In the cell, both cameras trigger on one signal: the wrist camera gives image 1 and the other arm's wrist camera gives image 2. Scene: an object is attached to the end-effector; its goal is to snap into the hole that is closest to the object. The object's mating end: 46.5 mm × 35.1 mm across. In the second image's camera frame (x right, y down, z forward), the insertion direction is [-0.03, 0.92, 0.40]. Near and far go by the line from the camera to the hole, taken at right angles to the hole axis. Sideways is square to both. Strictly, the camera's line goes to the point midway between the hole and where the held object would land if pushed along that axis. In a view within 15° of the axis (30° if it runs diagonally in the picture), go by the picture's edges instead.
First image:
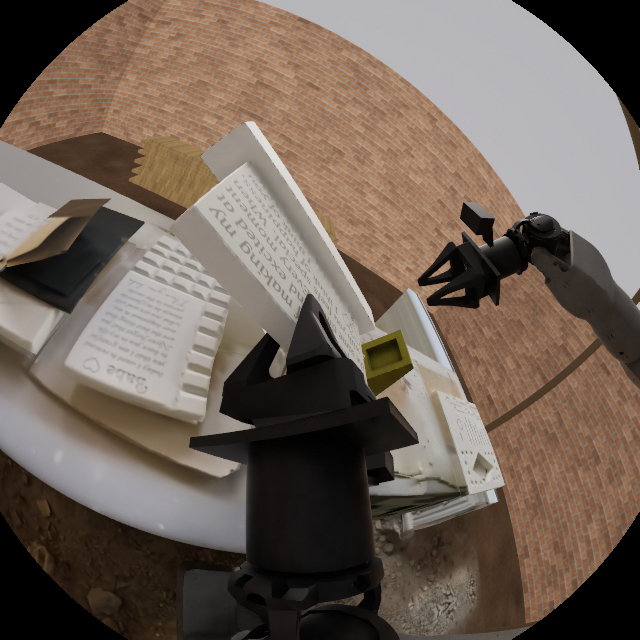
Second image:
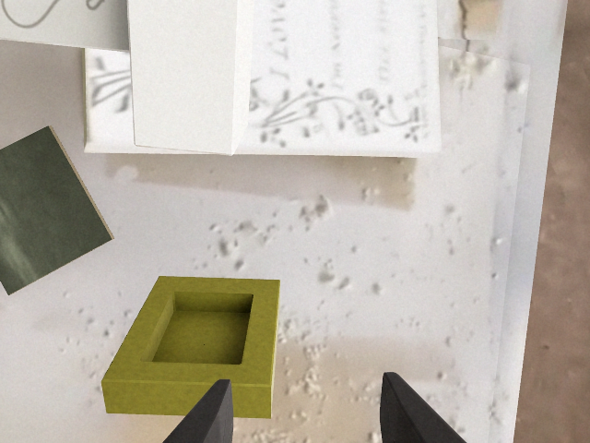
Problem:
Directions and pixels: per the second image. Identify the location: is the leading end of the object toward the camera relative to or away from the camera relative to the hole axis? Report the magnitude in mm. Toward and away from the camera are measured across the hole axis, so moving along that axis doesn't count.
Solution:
7.5 mm away

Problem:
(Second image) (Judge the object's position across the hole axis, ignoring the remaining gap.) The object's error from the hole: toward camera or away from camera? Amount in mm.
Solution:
Away from camera, 7.5 mm.

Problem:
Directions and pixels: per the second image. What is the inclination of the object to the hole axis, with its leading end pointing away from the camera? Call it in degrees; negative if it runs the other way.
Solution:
2

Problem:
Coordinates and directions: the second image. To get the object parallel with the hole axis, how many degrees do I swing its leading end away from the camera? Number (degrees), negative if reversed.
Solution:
-2

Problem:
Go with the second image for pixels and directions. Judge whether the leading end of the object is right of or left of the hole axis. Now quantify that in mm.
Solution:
2.2 mm right

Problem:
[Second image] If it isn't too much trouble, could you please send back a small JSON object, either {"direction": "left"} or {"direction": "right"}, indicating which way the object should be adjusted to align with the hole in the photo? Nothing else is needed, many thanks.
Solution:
{"direction": "left"}

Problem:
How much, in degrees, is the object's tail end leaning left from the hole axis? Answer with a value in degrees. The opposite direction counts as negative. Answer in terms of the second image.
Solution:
-4
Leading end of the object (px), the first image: (357, 326)
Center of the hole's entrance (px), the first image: (383, 354)
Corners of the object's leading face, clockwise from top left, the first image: (339, 322), (371, 310), (376, 329), (342, 342)
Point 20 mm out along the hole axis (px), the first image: (379, 348)
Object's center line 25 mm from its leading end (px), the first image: (349, 313)
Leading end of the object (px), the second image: (197, 135)
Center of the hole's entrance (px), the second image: (202, 323)
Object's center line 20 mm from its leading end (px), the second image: (197, 82)
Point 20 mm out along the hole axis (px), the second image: (200, 285)
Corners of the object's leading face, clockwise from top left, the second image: (133, 146), (168, 117), (248, 125), (233, 156)
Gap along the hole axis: 84.3 mm
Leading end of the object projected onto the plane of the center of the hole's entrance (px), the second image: (207, 313)
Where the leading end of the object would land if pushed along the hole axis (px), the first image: (378, 356)
